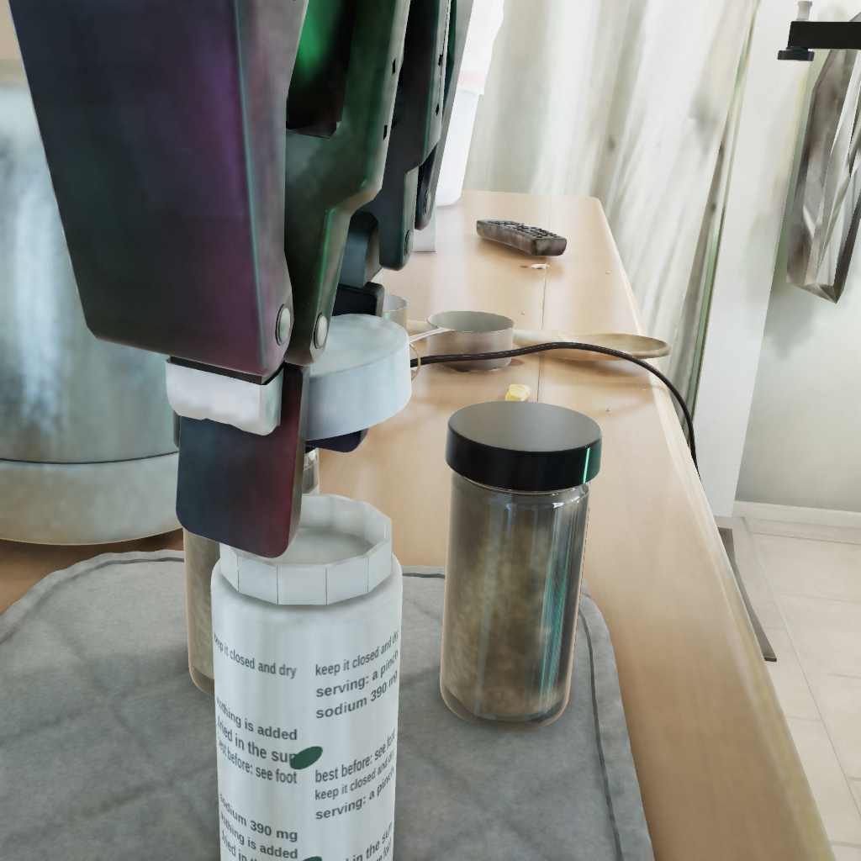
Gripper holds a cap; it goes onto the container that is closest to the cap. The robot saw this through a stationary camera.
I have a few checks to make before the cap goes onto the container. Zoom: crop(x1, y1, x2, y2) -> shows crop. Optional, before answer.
crop(60, 260, 460, 660)
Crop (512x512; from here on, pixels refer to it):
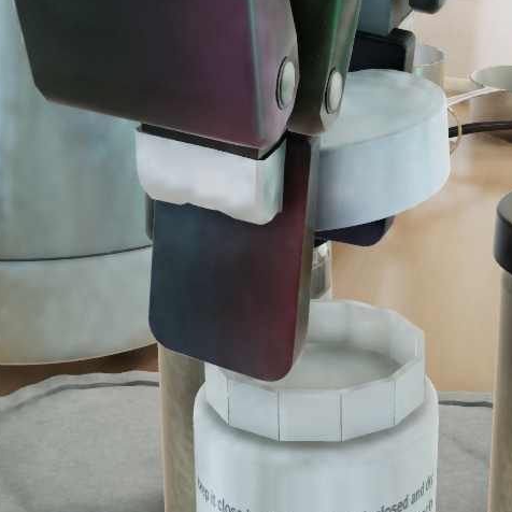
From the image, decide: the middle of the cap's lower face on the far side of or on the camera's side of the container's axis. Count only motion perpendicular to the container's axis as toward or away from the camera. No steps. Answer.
Camera's side
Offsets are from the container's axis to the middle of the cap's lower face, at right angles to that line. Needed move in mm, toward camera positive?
-3.6 mm
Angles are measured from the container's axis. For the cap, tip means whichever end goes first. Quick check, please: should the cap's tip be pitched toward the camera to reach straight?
Yes
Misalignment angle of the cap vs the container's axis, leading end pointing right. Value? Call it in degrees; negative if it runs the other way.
5
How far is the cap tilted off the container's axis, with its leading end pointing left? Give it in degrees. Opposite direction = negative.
-5
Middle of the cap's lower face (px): [314, 178]
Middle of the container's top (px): [317, 342]
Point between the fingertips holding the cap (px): [287, 288]
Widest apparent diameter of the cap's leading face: 276 px
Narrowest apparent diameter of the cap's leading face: 98 px
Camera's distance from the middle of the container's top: 20.6 cm
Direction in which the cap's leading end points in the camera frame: [0.04, 0.92, 0.39]
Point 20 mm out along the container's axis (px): [317, 227]
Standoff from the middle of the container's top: 29.3 mm
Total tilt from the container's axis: 6 degrees
